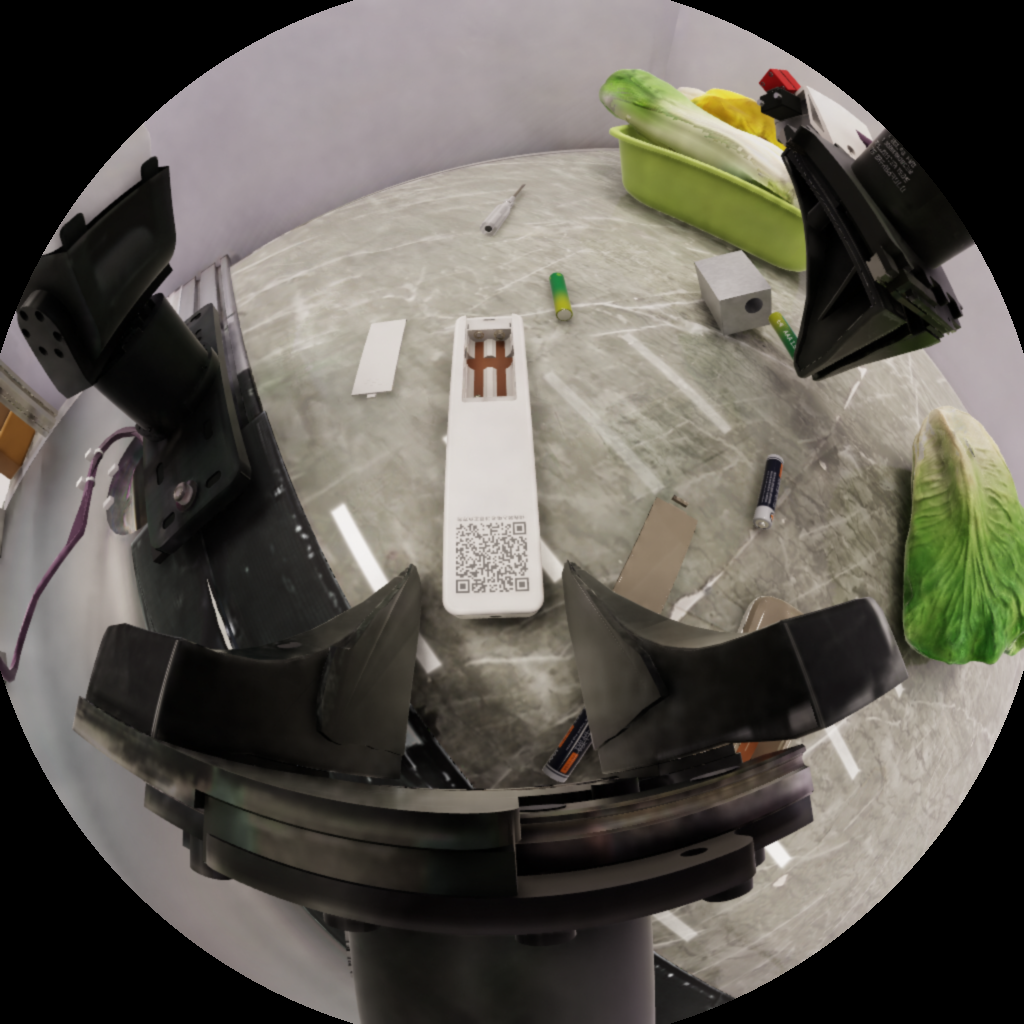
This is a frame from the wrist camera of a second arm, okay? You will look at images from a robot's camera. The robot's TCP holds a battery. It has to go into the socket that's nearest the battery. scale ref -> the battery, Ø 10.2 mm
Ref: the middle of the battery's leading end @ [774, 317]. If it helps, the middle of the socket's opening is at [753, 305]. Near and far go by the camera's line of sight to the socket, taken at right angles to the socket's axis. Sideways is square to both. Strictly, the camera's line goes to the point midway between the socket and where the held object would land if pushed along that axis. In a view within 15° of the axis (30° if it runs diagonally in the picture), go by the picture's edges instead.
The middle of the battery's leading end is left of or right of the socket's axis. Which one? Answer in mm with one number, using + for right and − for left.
7.9

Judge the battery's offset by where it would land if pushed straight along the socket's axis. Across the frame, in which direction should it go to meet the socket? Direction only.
left
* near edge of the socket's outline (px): [749, 299]
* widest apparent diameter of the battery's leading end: 15 px
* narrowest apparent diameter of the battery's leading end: 11 px
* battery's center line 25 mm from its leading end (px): [793, 345]
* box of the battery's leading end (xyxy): [767, 311, 781, 323]
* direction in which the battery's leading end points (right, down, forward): [-0.05, -0.92, 0.38]
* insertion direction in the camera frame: [-0.03, -0.93, 0.36]
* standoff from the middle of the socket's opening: 18.5 mm
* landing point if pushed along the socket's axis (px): [762, 298]
